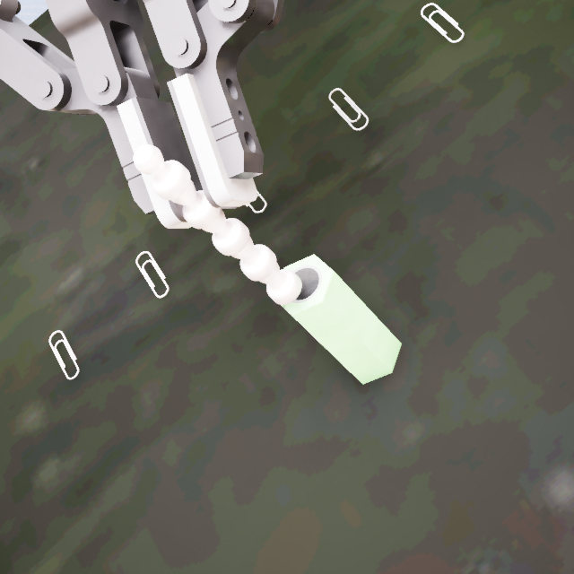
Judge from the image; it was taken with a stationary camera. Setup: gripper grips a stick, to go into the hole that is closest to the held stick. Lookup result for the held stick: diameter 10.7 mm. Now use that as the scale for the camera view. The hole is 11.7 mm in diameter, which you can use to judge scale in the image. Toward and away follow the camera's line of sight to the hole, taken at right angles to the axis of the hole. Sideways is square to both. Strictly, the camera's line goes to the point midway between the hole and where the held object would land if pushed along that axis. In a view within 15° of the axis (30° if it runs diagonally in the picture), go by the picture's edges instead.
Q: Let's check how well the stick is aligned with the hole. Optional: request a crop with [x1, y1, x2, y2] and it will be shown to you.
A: [200, 190, 360, 350]
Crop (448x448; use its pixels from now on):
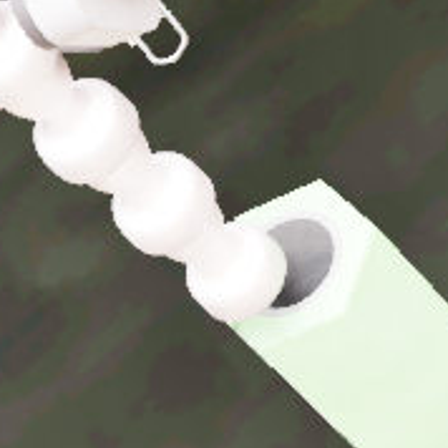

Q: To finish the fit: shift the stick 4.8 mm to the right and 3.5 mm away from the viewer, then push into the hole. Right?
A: Yes. It's already straight, so go ahead.
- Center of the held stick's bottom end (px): (245,280)
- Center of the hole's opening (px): (288,263)
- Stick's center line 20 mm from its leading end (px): (153,194)
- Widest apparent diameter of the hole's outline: 103 px
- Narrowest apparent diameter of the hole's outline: 76 px
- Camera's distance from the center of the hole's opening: 41.4 cm
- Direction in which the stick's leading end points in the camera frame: [0.49, 0.46, 0.74]
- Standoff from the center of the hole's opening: 6.8 mm
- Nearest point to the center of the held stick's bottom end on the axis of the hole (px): (259,233)
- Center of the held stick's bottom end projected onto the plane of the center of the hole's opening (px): (274,309)
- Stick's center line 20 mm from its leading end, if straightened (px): (155,190)
